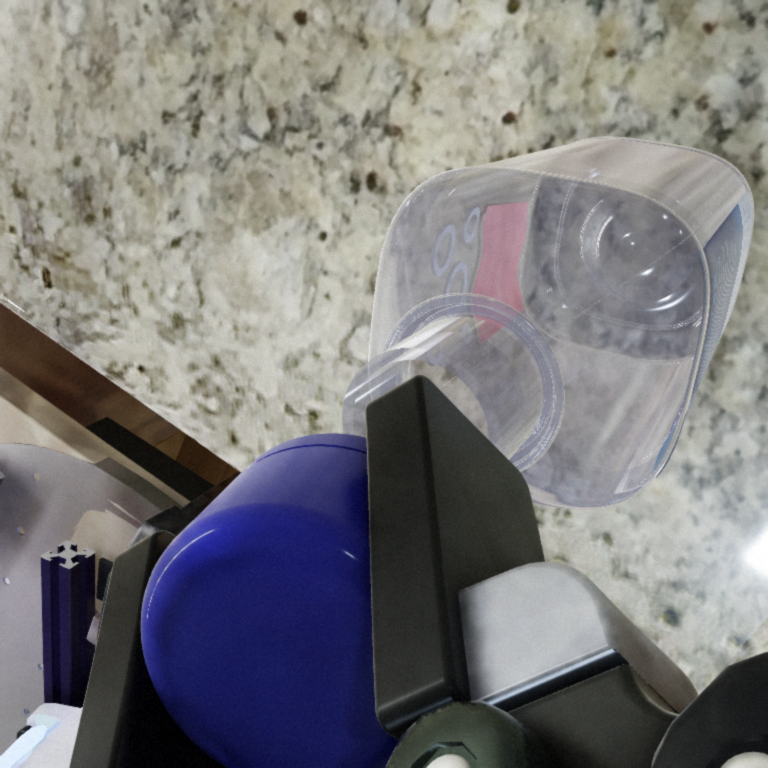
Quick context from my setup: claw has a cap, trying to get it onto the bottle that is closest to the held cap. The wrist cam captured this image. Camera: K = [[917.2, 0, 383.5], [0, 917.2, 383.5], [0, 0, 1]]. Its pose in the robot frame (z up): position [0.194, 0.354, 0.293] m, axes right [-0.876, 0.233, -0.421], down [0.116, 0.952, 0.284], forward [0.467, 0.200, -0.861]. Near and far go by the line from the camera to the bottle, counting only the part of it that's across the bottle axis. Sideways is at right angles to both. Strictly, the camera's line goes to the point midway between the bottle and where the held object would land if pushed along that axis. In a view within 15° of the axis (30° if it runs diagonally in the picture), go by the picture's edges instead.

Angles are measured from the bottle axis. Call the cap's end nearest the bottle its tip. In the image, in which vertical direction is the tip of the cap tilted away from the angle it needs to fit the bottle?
Up
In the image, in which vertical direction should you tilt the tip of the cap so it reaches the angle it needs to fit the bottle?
Down
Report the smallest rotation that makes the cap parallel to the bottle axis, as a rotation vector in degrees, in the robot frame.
[1, 10, 0]
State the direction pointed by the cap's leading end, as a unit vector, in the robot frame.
[0.18, -0.02, -0.98]
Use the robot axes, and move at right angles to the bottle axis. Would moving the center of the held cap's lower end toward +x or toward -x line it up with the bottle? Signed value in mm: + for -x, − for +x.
-4
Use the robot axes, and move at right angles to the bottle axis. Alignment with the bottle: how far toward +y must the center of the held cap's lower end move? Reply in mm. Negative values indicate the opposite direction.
-5
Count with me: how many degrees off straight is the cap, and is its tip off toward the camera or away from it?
8 degrees, away from the camera.
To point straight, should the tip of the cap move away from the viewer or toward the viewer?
toward
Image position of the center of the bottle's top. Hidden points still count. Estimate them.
(418, 431)
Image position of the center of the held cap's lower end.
(346, 560)
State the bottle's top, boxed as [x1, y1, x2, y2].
[341, 347, 501, 510]
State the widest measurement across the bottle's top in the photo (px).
173 px
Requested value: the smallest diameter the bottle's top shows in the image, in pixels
148 px
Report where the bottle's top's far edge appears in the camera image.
(366, 480)
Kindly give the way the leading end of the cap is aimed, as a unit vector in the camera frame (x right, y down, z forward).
[0.25, -0.28, 0.93]
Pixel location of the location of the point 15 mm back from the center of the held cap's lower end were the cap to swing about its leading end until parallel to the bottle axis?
(278, 627)
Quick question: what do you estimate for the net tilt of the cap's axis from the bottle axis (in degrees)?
10°
